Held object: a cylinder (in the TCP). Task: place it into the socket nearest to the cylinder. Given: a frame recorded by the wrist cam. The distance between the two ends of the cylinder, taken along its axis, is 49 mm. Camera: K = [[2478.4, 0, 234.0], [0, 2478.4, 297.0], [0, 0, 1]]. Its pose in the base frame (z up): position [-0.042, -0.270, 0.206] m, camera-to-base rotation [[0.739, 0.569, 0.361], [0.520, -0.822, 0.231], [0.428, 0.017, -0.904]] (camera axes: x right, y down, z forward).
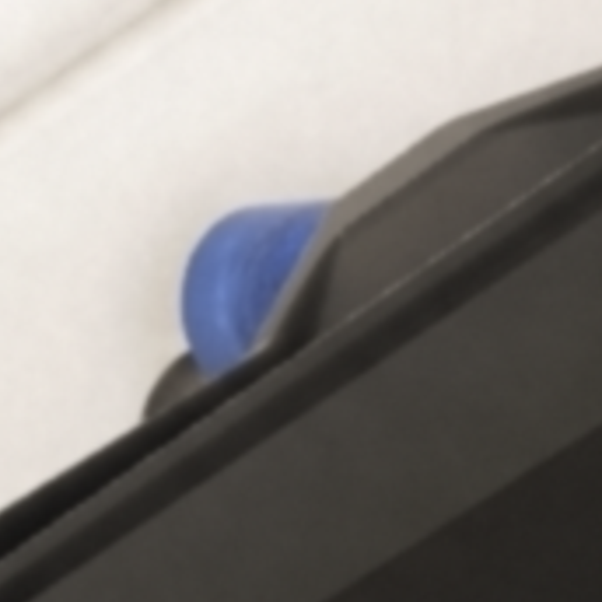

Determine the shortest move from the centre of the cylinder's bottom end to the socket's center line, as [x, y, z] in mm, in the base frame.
[7.9, -8.3, 0.0]
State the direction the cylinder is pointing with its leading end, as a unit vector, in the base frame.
[0.02, -0.02, -1.00]
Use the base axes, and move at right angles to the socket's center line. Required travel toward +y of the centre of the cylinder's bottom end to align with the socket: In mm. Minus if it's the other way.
-8.3
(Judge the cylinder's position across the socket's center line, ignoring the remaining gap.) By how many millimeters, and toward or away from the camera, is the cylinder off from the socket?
3.0 mm toward the camera.
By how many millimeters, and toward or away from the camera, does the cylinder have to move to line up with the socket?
3.0 mm away from the camera.
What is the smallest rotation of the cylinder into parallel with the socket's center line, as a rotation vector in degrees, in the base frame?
[1, 1, 0]
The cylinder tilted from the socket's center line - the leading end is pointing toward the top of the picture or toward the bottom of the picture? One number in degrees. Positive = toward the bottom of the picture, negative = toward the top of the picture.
1
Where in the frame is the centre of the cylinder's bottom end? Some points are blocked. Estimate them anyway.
[265, 305]
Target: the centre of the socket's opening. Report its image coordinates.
[232, 438]
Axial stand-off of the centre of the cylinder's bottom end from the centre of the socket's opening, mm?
9.6 mm
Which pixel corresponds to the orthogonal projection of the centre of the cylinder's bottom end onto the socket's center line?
[283, 446]
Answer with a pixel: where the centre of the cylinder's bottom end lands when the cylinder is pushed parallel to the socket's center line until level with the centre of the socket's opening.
[213, 303]
